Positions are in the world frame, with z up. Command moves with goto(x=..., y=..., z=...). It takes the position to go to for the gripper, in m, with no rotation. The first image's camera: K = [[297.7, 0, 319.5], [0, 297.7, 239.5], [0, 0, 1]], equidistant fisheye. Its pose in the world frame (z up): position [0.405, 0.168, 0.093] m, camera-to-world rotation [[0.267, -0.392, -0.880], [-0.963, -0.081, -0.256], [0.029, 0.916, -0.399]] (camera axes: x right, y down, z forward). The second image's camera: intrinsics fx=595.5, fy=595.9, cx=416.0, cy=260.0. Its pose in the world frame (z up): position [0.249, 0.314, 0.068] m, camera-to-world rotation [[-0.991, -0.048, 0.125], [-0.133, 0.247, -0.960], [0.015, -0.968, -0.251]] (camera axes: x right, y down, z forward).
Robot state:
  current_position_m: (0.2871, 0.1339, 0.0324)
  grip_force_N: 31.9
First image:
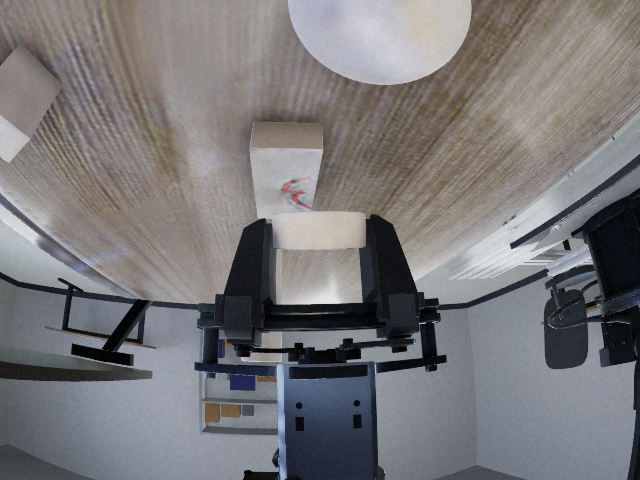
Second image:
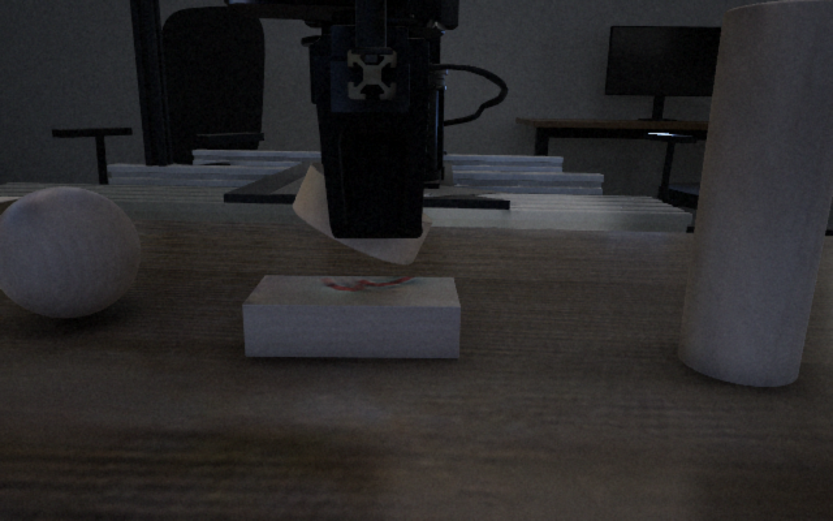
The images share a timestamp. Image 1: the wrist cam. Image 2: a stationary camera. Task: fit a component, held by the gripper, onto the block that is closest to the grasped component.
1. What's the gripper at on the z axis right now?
0.0324

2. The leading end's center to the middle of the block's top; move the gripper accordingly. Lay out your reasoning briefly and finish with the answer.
Now at (0.2871, 0.1339, 0.0324)
Move by (-0.0042, 0.0151, -0.0132)
x: 0.2871 - 0.0042 = 0.2829
y: 0.1339 + 0.0151 = 0.1490
z: 0.0324 - 0.0132 = 0.0192
=> goto(x=0.2829, y=0.1490, z=0.0192)

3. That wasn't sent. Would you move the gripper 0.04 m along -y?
goto(x=0.2871, y=0.0939, z=0.0324)
